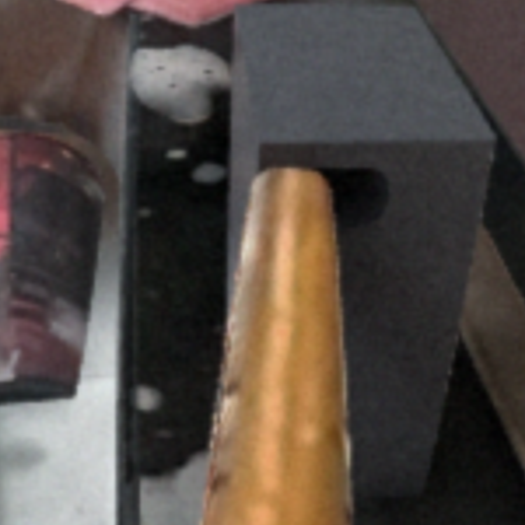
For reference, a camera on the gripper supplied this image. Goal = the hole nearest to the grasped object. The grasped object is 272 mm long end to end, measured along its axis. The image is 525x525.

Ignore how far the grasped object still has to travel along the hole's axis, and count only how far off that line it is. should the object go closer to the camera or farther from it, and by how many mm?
farther from the camera, 4.0 mm

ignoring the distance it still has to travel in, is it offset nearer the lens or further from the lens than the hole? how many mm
nearer the lens, 4.0 mm

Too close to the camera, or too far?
Too close.

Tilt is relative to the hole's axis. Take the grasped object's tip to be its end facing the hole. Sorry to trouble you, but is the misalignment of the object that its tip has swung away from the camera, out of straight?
No

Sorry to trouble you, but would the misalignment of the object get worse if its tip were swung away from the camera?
No

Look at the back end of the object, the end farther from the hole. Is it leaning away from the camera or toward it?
Away

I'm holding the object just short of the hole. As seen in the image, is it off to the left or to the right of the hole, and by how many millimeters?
To the left, 6.3 mm

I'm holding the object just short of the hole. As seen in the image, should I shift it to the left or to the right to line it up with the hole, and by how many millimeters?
To the right, 6.3 mm

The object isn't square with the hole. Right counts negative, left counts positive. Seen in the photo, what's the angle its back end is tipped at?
9°

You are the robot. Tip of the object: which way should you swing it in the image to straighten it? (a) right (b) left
b
